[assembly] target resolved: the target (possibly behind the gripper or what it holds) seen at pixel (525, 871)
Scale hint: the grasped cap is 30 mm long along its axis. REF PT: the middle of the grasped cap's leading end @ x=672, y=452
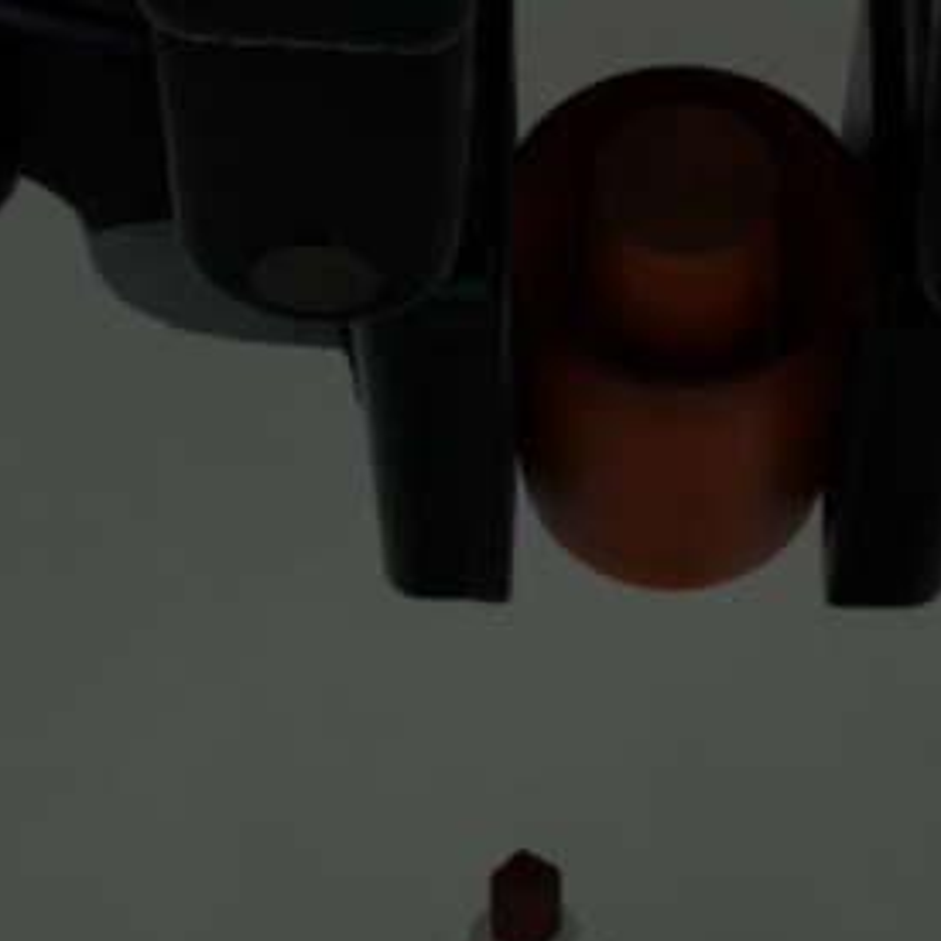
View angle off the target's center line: 45°
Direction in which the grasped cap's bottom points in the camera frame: [-0.04, 0.36, 0.93]
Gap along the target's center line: 35 mm
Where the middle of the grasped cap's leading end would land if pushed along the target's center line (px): x=662, y=869
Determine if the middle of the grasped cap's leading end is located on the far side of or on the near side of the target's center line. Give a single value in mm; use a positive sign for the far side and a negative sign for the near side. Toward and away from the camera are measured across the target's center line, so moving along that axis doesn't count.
0
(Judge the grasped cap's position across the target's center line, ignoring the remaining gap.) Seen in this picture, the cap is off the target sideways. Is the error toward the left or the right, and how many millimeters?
Toward the right, 9 mm
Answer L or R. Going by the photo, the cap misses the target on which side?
R
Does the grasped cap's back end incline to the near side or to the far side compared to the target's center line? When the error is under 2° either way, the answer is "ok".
Near side
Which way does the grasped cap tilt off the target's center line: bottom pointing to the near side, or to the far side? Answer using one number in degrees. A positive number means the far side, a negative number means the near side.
+26
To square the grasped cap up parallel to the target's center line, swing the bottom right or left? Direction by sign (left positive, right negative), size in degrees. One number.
0
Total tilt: 26°
